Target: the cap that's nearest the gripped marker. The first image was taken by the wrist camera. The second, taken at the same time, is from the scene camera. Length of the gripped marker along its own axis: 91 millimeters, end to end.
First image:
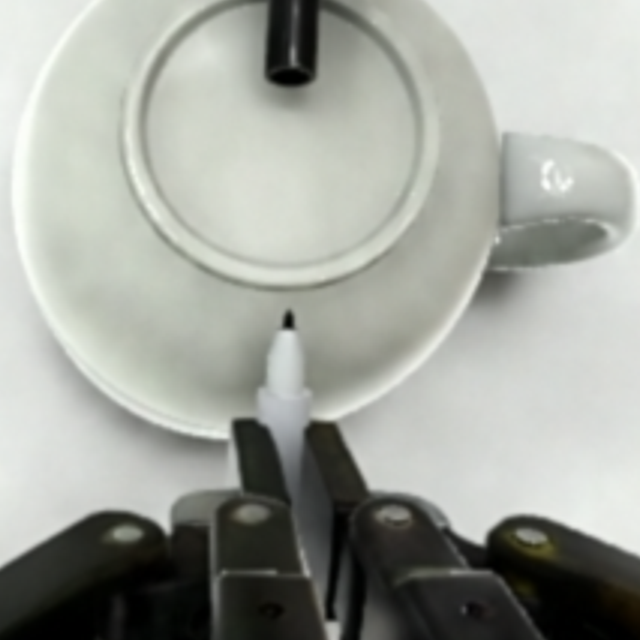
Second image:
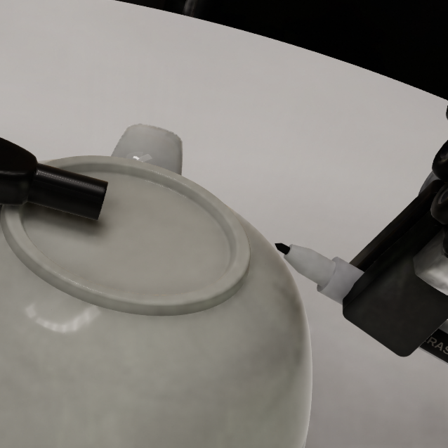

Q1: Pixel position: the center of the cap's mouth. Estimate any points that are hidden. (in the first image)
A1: (290, 77)

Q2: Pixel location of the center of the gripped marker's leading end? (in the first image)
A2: (289, 307)

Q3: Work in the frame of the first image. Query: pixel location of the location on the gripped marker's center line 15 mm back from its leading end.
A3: (285, 386)

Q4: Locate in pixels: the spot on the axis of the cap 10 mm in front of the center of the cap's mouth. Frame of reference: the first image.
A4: (287, 128)

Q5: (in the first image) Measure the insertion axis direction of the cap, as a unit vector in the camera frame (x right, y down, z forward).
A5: [0.06, -0.99, 0.09]

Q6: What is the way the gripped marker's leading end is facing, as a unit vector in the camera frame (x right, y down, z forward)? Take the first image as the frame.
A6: [0.03, -0.97, -0.23]

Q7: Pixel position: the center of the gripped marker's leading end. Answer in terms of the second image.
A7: (274, 243)

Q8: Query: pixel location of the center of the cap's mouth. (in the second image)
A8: (103, 201)

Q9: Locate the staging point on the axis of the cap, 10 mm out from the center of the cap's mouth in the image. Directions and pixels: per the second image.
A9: (141, 211)

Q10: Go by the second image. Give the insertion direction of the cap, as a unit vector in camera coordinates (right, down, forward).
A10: [-0.96, -0.26, 0.02]

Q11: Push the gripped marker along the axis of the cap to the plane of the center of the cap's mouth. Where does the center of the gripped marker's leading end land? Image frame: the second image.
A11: (104, 197)

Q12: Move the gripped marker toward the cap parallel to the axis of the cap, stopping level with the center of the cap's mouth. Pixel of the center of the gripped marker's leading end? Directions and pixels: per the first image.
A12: (300, 78)

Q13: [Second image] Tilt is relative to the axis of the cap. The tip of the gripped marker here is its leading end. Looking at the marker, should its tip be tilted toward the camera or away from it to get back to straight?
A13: away

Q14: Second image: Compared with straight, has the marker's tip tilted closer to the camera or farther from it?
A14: Closer to the camera.

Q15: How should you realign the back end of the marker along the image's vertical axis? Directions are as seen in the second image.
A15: Tilt it up

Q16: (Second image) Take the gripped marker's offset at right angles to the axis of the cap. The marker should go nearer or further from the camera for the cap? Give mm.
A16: Nearer, 1.7 mm.

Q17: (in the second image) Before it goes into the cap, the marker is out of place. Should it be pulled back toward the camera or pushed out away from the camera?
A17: Pulled back

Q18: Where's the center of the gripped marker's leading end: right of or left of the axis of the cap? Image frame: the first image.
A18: Right

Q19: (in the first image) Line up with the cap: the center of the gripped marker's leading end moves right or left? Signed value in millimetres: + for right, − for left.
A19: -2.0
